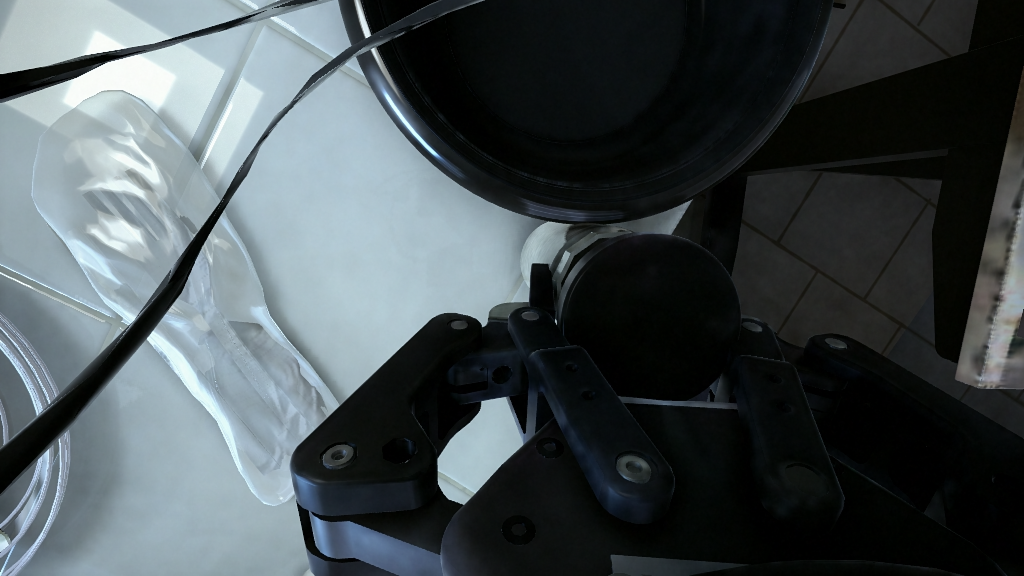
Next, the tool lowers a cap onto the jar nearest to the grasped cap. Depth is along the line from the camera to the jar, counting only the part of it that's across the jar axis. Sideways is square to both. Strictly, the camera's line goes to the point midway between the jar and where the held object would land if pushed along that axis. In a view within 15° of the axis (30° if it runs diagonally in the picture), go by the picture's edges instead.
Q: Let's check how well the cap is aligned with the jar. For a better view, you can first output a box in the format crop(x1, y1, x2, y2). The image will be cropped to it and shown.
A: crop(490, 140, 810, 460)
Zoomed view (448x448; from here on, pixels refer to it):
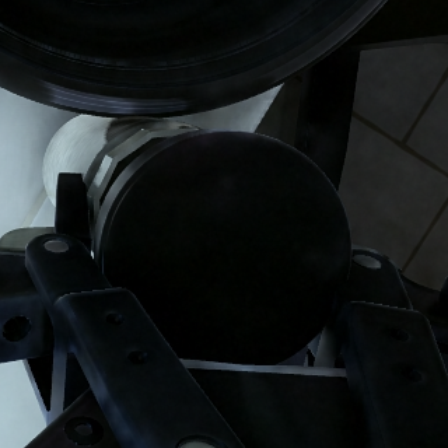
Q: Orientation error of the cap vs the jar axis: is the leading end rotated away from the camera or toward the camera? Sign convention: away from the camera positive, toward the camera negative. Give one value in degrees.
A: +5
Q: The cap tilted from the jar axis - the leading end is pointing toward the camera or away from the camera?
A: Away
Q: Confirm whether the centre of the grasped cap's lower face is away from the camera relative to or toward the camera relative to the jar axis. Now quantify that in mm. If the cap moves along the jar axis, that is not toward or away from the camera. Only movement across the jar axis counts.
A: 0.1 mm toward
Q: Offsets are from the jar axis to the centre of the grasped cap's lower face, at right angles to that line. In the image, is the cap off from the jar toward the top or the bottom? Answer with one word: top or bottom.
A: bottom
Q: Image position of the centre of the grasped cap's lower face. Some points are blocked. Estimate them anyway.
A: x=209, y=246
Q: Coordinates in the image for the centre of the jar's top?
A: x=176, y=212
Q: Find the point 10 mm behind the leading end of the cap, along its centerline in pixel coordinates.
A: x=224, y=258
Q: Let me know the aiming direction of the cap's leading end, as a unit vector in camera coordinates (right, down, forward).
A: [0.00, -0.16, 0.99]
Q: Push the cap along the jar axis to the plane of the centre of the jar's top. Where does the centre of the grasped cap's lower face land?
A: x=170, y=220
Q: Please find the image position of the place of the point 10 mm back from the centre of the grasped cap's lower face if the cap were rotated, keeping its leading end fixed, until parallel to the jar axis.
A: x=230, y=259
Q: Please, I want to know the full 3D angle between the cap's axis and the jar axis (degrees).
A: 6
